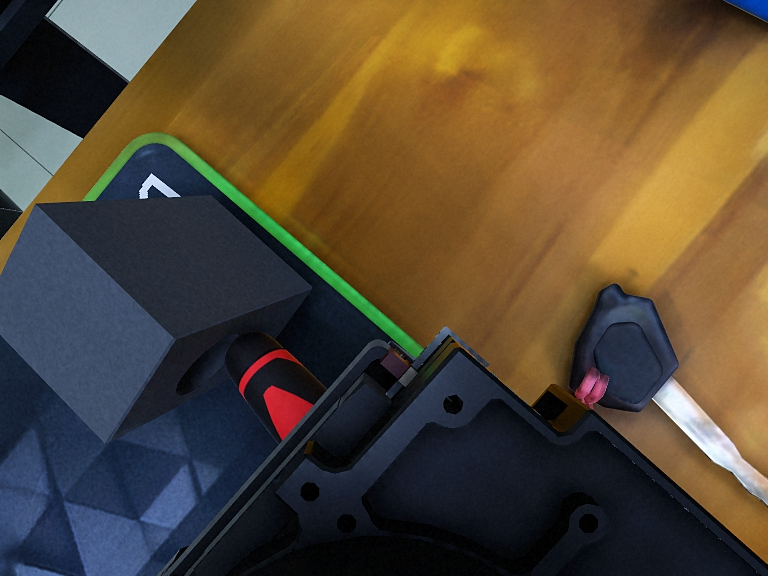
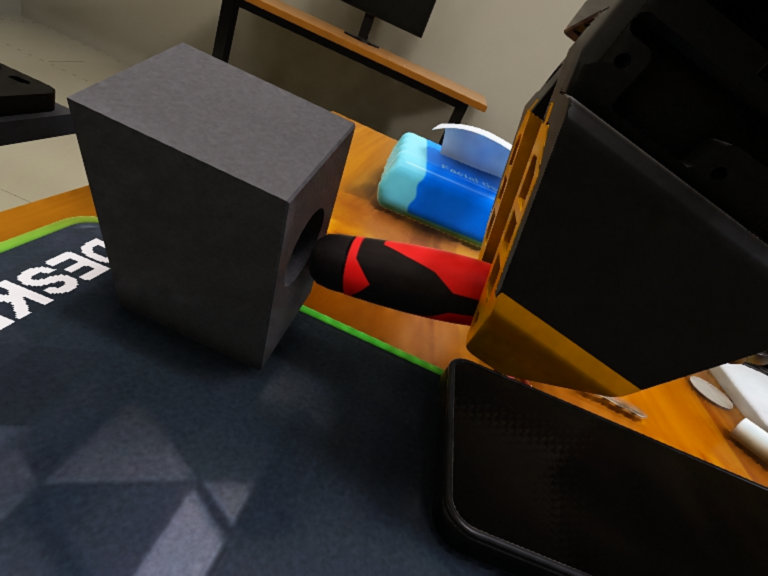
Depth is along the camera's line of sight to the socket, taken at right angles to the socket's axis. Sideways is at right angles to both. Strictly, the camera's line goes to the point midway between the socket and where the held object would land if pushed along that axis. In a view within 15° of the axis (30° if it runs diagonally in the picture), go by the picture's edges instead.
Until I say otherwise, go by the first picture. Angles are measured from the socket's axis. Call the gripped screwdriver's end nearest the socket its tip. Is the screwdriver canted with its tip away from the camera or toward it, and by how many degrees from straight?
Tip away from the camera, 13°
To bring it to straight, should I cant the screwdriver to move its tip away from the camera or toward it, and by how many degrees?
Tip toward the camera, 13°
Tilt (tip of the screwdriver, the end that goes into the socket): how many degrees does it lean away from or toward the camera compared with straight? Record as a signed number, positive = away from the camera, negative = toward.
13°
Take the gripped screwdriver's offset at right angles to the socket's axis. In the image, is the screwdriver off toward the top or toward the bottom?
Top
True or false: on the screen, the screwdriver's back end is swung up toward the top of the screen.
False
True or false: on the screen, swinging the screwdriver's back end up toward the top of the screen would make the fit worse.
False
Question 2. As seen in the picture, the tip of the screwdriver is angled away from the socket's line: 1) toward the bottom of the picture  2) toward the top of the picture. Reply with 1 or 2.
2
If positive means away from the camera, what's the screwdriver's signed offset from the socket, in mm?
+3.9 mm
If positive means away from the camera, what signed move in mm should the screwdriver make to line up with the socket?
-3.9 mm
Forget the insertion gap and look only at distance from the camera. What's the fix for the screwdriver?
Move it toward the camera.
